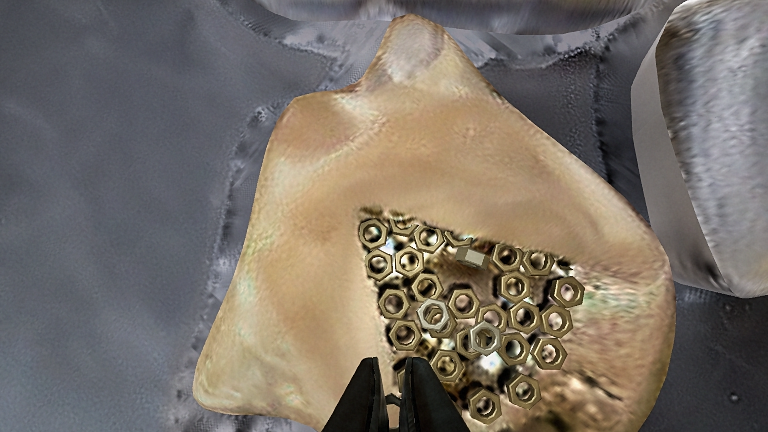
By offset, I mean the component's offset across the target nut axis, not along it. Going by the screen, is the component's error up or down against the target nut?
The error is down on the screen.
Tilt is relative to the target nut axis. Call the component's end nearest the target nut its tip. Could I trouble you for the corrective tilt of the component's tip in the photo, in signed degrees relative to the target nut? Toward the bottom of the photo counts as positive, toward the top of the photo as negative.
-8°
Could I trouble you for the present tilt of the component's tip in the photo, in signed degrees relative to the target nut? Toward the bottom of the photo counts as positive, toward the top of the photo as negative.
+8°
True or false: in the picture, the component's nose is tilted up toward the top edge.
False
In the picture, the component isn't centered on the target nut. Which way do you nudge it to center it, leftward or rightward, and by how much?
Rightward, 15 mm
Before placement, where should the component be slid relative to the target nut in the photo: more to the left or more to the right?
It should be slid more to the right.
